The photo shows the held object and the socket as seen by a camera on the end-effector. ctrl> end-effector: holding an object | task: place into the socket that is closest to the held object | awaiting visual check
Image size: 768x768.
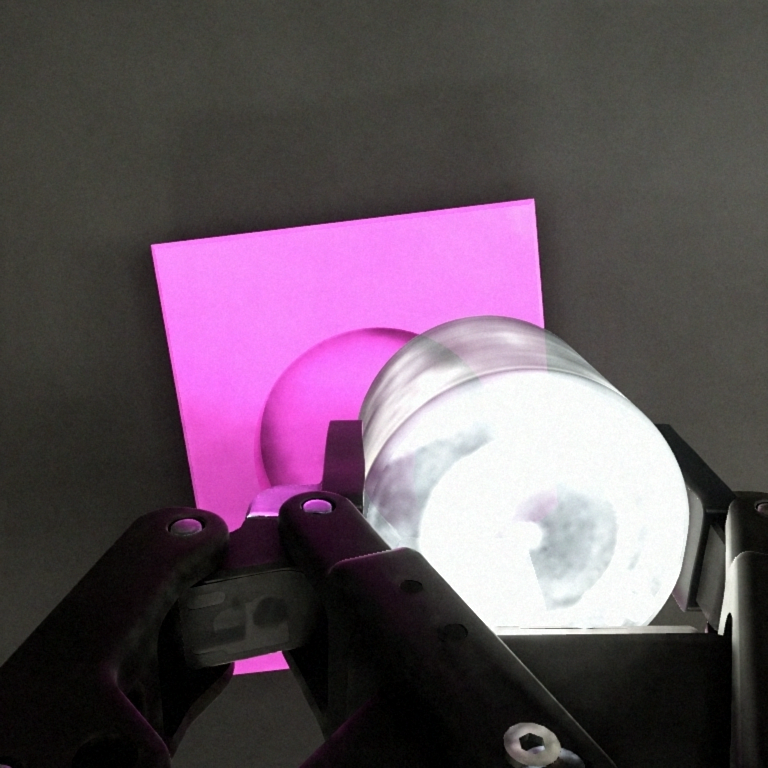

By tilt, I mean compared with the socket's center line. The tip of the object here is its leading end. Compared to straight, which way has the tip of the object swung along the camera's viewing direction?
Toward the camera
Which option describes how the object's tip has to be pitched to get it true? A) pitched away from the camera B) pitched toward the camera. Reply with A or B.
A
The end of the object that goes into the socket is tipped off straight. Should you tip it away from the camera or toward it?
away
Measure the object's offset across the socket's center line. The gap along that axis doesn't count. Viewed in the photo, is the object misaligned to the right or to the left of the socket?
Right
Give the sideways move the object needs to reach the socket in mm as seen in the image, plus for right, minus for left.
-24.9 mm
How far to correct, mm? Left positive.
24.9 mm
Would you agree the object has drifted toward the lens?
Yes
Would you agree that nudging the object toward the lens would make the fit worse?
Yes
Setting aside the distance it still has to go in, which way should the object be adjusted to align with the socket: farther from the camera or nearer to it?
Farther
